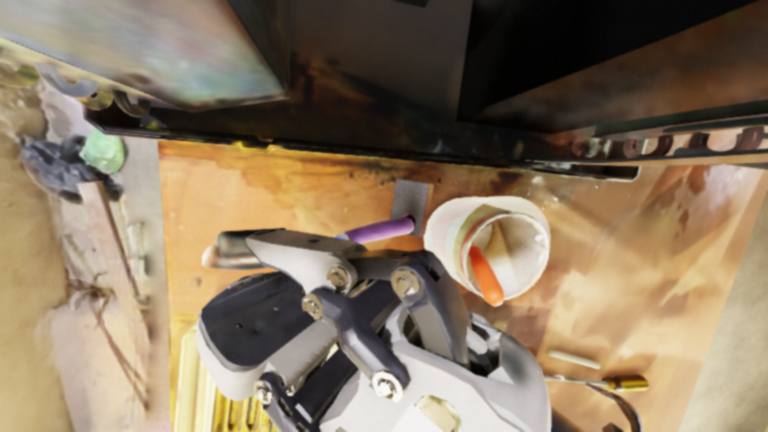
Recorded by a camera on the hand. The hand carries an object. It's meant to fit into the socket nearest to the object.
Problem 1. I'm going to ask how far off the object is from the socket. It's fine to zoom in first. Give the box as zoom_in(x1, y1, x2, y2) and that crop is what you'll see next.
zoom_in(340, 180, 440, 280)
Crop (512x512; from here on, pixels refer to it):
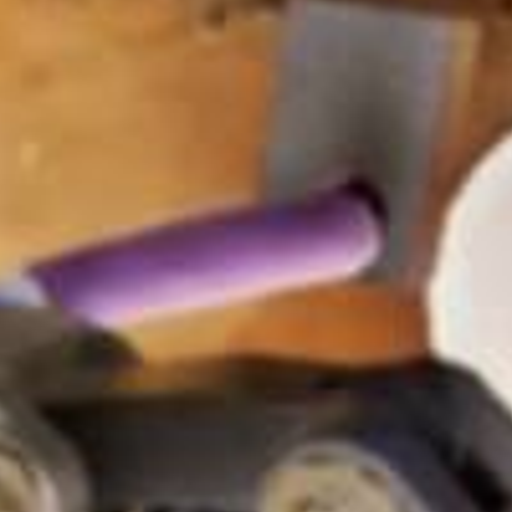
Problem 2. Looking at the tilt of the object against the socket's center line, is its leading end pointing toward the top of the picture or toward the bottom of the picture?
up
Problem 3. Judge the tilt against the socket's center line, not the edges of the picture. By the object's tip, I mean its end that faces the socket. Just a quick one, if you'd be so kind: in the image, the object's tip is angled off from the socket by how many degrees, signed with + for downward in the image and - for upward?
-3°
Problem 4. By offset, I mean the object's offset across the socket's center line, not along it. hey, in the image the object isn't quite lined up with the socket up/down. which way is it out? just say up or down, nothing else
down
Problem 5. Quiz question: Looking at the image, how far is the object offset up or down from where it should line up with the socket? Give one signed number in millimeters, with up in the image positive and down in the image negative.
-2.7 mm
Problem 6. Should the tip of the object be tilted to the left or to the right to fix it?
The tip should be tilted to the left.
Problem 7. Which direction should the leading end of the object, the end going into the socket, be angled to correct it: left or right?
left
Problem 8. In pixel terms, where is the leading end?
[347, 233]
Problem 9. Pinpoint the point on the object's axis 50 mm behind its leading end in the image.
[118, 274]
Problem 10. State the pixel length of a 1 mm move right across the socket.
6.0
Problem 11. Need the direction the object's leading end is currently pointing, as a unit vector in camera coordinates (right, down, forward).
[0.67, -0.08, 0.73]
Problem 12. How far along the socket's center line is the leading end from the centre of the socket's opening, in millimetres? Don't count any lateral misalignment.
Can't tell exactly when looking along the axis: roughly 0 to 10 mm. A look from the side would help.
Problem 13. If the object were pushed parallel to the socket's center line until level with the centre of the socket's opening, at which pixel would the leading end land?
[351, 232]
